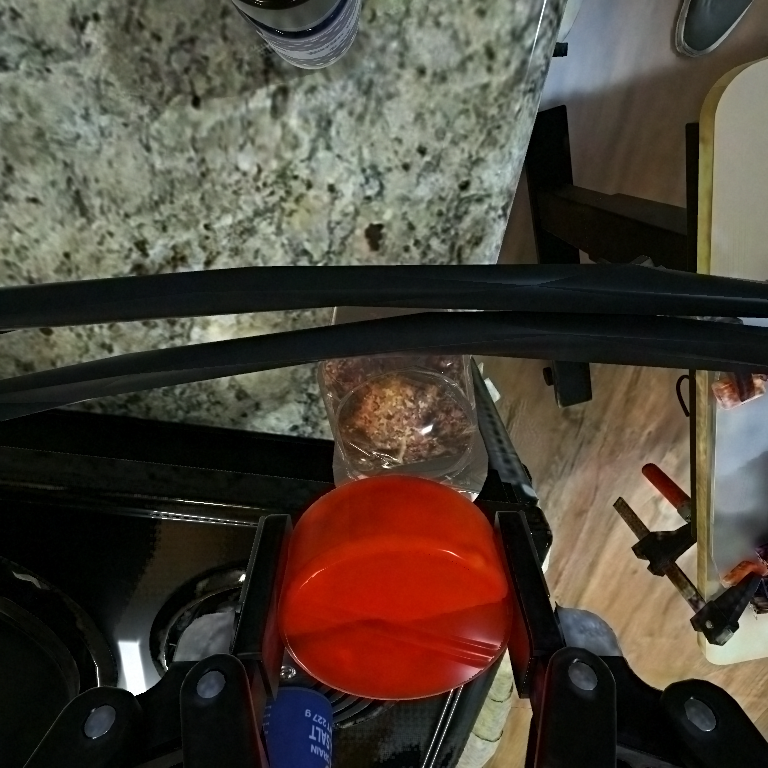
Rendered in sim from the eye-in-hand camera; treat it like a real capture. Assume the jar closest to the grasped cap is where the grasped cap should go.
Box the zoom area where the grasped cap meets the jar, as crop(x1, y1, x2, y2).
crop(220, 350, 570, 700)
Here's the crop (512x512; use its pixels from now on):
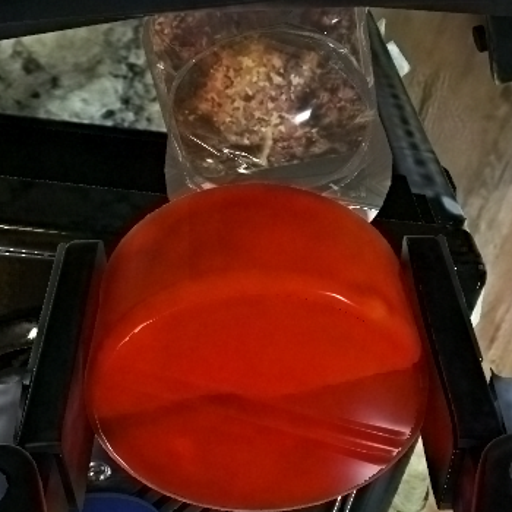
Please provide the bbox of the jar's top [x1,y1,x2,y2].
[165, 77, 392, 263]
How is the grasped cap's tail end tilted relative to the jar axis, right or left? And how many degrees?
1° left
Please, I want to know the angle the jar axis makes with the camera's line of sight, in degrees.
38
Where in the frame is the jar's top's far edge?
(284, 263)
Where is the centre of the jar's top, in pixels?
(278, 176)
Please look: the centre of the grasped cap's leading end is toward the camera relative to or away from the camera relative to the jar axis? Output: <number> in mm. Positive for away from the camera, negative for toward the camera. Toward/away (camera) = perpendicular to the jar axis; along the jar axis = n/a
5.1
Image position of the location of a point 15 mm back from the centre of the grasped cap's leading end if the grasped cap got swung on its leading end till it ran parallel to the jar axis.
(257, 374)
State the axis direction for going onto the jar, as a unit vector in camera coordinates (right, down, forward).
[-0.02, -0.46, 0.89]
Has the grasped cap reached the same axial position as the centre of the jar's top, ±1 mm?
No
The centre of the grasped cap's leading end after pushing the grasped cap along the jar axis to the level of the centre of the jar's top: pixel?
(247, 197)
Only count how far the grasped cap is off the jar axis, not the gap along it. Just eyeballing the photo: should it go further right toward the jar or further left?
It should go further right.
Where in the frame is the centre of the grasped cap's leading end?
(253, 304)
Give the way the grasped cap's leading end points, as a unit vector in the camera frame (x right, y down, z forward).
[-0.01, -0.45, 0.89]
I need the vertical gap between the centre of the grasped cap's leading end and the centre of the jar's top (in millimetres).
31.0
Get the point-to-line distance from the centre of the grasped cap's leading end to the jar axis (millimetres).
8.7
